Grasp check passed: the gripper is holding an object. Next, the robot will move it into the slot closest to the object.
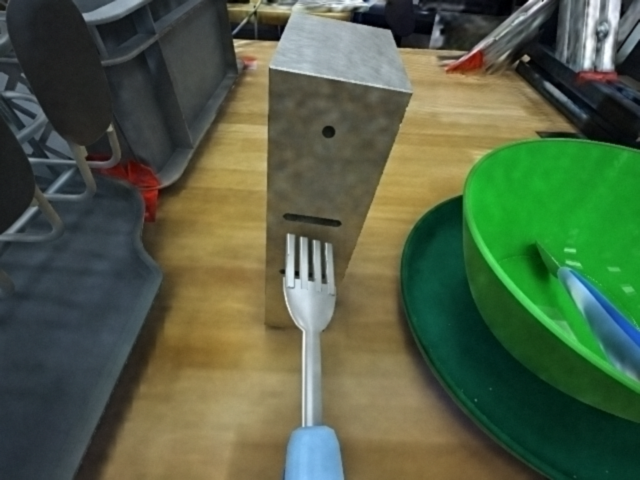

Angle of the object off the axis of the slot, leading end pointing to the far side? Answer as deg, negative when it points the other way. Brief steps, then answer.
If it were straight, the object would be seen about 49° from end-on
It's seen about 59° from end-on
Its tail end leans 59 - 49 = 10° to the far side, so its leading end points to the near side
Answer: -10
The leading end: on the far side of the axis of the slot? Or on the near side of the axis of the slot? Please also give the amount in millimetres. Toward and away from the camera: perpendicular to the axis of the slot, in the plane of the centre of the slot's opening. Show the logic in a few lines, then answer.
Leading end at (309, 238), slot at (312, 220)
Gap along the axis ≈ 3.9 mm
Pushed straight in, it lands at (310, 230)
Its miss has a component of 10.6 px to the far side
Scale that way ≈ 1.97 px/mm
Offset = 10.6 / 1.97 = 5.4 mm
Answer: 5.4 mm to the far side
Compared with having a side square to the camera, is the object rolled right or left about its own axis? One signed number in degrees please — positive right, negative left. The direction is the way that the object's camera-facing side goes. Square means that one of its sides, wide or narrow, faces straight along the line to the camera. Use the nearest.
26
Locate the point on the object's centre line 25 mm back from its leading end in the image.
(310, 308)
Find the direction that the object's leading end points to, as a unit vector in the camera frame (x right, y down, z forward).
[-0.03, -0.86, 0.52]
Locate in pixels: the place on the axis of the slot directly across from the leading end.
(311, 228)
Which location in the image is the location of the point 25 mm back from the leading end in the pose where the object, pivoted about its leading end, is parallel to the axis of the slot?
(304, 302)
